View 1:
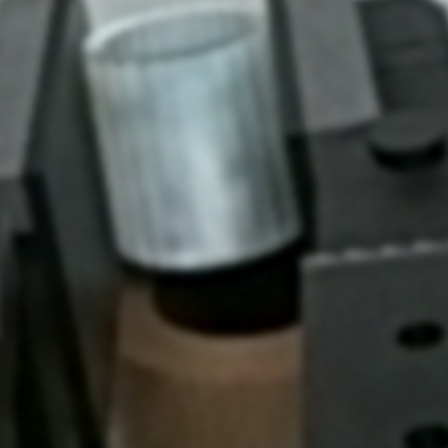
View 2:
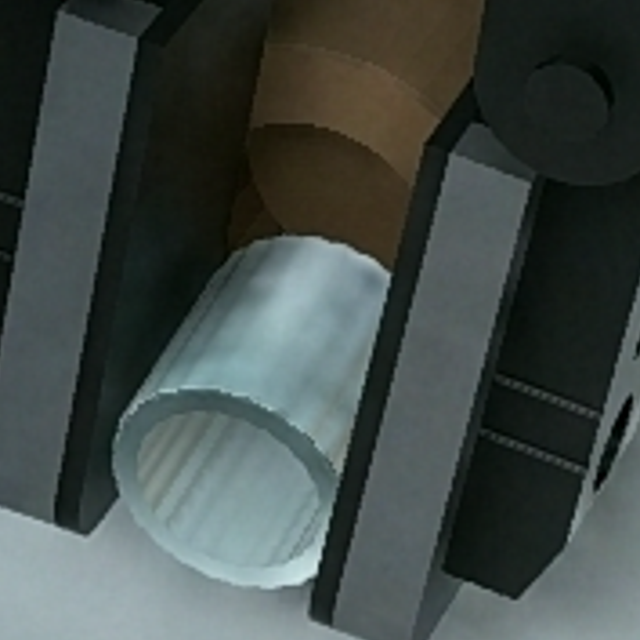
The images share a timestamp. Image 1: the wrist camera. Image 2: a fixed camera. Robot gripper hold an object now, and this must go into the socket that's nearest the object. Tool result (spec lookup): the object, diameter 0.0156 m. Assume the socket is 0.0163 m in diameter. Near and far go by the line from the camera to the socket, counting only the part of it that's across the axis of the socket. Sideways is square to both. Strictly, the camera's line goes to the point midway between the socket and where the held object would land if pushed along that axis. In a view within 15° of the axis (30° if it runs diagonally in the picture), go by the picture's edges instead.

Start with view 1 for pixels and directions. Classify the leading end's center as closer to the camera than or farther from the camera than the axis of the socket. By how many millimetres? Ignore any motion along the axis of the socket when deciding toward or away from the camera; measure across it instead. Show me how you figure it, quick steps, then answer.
View 1: leading end at (214, 234), socket at (253, 282)
View 2: leading end at (327, 330), socket at (312, 238)
Let g be the gap along the axis, d the offset away from view 1's camera, and s the offset to the right in view 1
s ≈ -2.3 mm
In view 1 it looks 4.1 mm out along the axis: 0.88 g + 0.47 d = 4.1
In view 2 it looks 4.1 mm out along the axis: 0.59 g + 0.74 d + 0.33 s = 4.1
Solving: g = 2.0 mm, d = 5.0 mm
Final answer: Farther, 5.0 mm
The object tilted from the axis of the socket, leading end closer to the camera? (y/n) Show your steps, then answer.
If it were straight, the object would be seen about 63° from end-on
It's seen about 71° from end-on
Its back end leans 71 - 63 = 8° farther from the camera, so its leading end points closer to the camera
Final answer: Yes
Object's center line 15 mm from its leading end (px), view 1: (179, 50)
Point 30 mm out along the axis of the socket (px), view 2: (134, 479)
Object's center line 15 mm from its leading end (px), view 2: (238, 475)
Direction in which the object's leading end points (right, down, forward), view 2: [0.28, -0.60, 0.75]
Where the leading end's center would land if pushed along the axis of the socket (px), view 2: (338, 315)
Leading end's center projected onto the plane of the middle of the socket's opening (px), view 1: (218, 257)
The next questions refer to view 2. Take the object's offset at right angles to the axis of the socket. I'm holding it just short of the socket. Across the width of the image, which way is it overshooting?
To the right.
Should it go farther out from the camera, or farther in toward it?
Farther in toward the camera, 3.7 mm.
